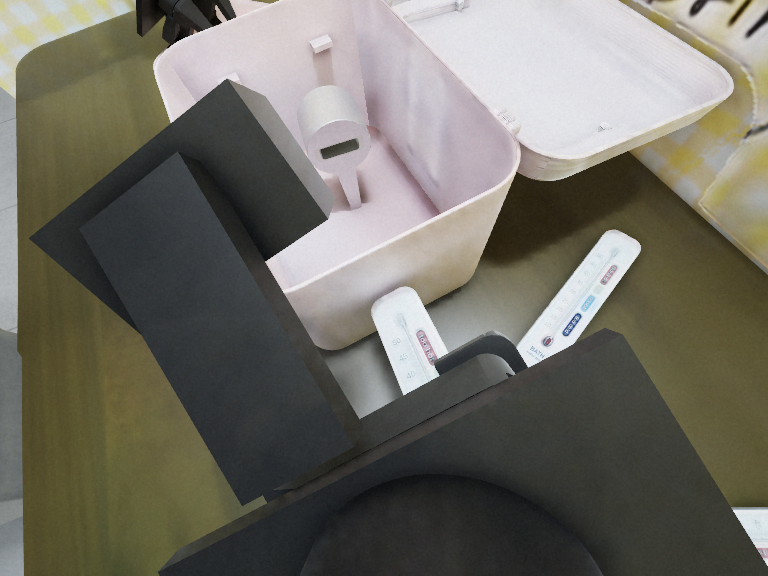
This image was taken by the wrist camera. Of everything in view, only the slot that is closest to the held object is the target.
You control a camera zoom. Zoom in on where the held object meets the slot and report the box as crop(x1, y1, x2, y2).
crop(200, 110, 540, 450)
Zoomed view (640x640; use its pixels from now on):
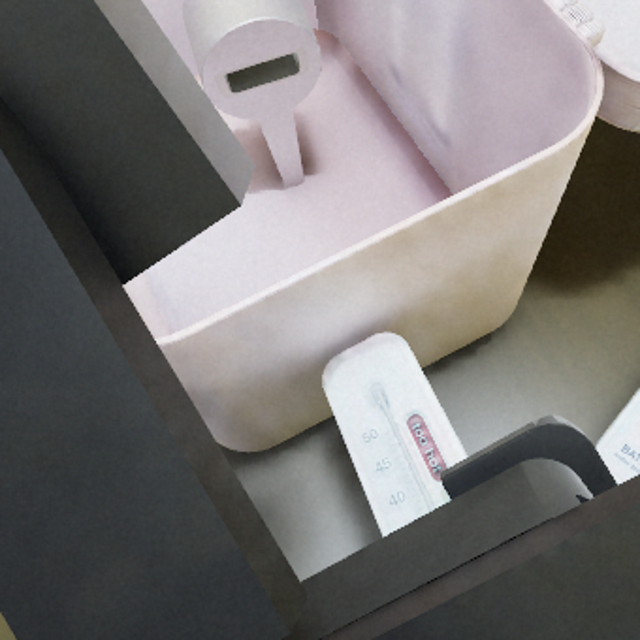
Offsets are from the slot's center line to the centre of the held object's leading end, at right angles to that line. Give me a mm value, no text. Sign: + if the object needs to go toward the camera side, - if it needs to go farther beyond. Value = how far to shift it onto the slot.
2
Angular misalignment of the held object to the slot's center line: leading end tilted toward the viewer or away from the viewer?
Away
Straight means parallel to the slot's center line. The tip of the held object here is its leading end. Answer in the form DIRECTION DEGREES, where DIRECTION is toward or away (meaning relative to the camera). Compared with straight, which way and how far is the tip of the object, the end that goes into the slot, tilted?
away 13
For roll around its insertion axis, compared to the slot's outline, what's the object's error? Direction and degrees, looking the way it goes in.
Counterclockwise 11°
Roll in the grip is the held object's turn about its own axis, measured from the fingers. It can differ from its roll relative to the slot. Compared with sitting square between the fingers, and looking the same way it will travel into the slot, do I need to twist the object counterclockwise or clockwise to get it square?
counterclockwise
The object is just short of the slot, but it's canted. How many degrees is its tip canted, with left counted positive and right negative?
+5°
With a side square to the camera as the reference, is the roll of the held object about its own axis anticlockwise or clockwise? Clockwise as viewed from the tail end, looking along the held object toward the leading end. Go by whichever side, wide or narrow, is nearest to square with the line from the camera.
Anticlockwise
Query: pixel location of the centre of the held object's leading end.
(359, 350)
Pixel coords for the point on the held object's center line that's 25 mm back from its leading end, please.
(388, 413)
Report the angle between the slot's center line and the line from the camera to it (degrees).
43 deg
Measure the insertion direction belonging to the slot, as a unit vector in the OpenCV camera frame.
[-0.30, -0.87, 0.40]
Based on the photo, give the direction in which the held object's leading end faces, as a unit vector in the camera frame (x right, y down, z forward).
[-0.33, -0.73, 0.60]
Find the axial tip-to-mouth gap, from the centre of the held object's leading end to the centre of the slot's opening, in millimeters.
126 mm
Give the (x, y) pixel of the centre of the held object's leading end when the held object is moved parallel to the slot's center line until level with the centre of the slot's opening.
(264, 76)
